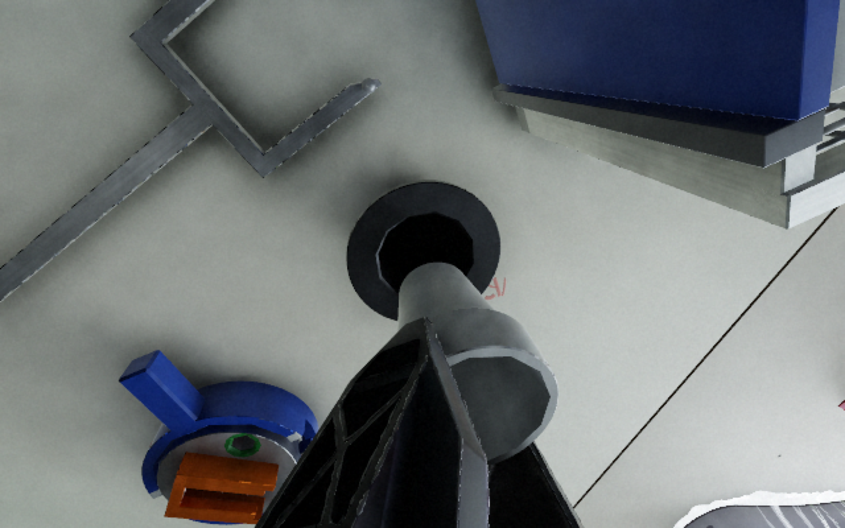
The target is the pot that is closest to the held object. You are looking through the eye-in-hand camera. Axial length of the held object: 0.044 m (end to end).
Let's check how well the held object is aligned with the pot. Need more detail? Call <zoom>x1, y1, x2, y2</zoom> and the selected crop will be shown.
<zoom>280, 210, 560, 490</zoom>
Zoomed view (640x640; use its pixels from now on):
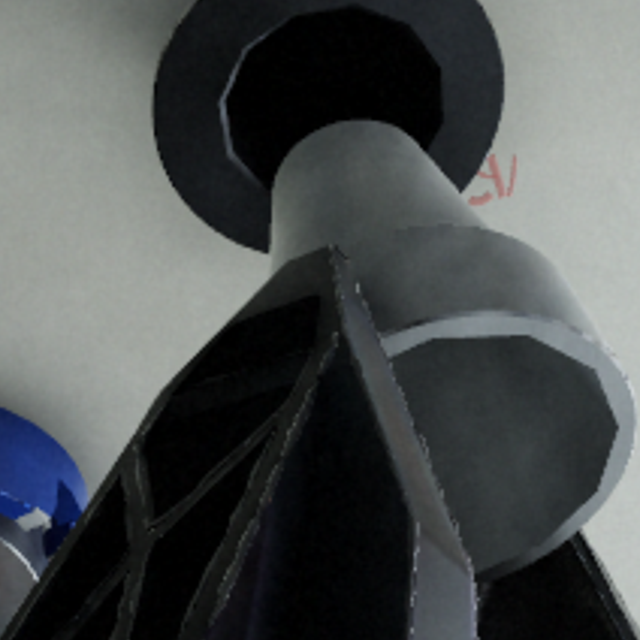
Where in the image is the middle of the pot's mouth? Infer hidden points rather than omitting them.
(334, 112)
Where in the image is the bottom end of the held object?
(352, 189)
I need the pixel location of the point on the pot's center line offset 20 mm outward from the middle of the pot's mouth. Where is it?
(364, 184)
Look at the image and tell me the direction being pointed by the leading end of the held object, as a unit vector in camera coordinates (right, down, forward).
[-0.16, -0.47, 0.87]
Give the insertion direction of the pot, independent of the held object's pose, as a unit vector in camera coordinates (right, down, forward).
[-0.17, -0.44, 0.88]
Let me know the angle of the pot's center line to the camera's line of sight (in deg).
28°
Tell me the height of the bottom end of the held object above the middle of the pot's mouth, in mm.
16 mm
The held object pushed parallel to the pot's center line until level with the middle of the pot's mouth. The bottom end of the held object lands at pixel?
(329, 131)
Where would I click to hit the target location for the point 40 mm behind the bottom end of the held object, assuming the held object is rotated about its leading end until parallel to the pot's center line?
(443, 424)
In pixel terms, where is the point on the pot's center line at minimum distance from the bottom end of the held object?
(358, 169)
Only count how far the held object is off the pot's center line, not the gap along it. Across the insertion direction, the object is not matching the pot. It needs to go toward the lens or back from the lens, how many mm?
Toward the lens, 2 mm.
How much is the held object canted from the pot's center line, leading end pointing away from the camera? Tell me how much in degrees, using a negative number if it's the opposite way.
-1
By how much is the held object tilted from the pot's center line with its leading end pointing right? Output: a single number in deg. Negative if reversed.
+1
